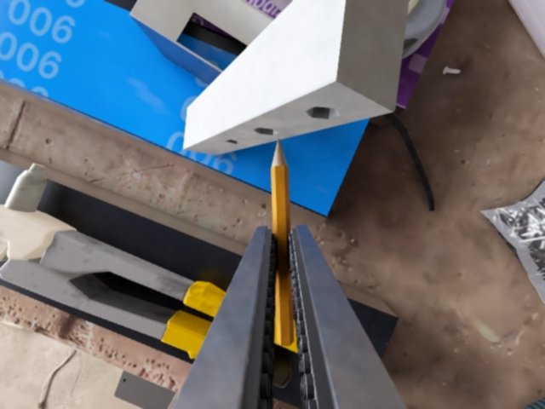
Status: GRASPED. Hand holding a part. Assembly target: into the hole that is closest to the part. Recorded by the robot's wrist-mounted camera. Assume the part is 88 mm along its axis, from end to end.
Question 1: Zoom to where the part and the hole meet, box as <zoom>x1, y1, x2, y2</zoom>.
<zoom>240, 100, 340, 200</zoom>
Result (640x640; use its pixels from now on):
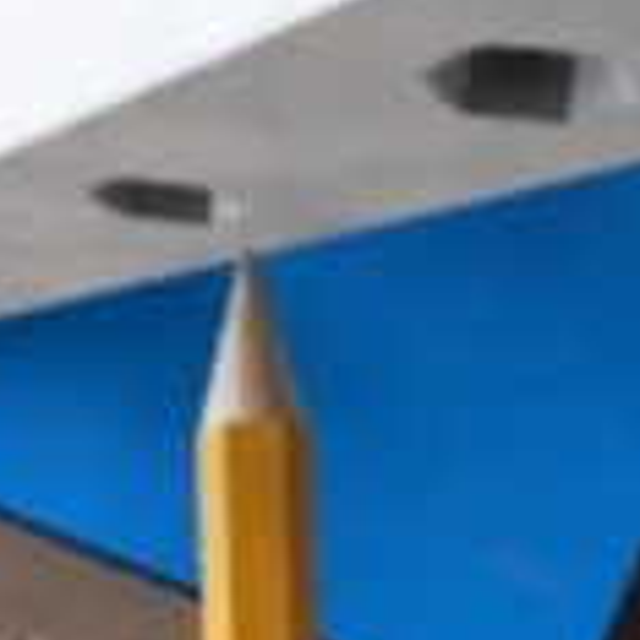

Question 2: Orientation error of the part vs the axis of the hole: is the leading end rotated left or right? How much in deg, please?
left, 8°

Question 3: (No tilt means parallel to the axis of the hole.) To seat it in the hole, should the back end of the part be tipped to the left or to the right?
left
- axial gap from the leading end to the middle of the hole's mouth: 2 mm

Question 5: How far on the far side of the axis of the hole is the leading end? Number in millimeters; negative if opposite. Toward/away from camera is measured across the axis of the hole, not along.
+3

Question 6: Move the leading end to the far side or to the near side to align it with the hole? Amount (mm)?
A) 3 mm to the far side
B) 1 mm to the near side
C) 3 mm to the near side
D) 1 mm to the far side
C
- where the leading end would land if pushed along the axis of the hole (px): [250, 224]
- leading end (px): [247, 247]
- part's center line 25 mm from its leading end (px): [260, 620]
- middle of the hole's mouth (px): [165, 202]

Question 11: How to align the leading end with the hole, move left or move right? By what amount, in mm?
left, 6 mm

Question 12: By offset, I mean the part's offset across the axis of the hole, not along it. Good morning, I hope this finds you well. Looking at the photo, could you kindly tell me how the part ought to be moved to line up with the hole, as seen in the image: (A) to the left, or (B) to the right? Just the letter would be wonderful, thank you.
A
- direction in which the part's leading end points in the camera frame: [-0.03, -1.00, -0.03]
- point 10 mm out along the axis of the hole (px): [148, 356]
